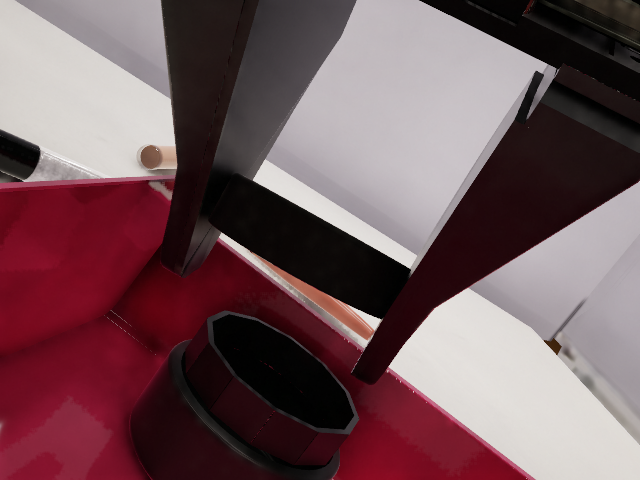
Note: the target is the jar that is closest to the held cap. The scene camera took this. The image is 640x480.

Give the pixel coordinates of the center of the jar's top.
[284, 369]
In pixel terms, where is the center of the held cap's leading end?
[297, 270]
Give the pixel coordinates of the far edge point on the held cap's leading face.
[305, 268]
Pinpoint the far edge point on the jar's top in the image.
[299, 343]
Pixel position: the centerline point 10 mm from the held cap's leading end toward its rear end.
[318, 233]
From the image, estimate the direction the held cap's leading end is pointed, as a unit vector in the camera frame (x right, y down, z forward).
[-0.49, 0.87, 0.02]
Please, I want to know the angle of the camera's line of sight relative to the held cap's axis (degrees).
86
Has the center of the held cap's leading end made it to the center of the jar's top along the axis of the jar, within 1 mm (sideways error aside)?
No
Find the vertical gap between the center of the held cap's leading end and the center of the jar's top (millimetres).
18
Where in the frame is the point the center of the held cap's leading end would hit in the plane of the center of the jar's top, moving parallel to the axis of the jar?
[254, 331]
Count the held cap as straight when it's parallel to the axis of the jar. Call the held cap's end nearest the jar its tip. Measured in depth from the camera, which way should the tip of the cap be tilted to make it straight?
Away from the camera
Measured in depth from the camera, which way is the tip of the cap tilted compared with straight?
Toward the camera
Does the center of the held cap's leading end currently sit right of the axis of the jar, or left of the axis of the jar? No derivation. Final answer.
Left
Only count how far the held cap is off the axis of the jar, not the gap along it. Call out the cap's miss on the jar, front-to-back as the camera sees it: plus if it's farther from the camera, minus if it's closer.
+8 mm
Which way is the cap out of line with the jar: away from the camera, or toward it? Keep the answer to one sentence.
It is out of line away from the camera.
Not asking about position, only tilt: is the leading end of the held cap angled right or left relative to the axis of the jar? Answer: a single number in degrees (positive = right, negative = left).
7
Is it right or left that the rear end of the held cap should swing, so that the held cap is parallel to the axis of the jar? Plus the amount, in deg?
7° right
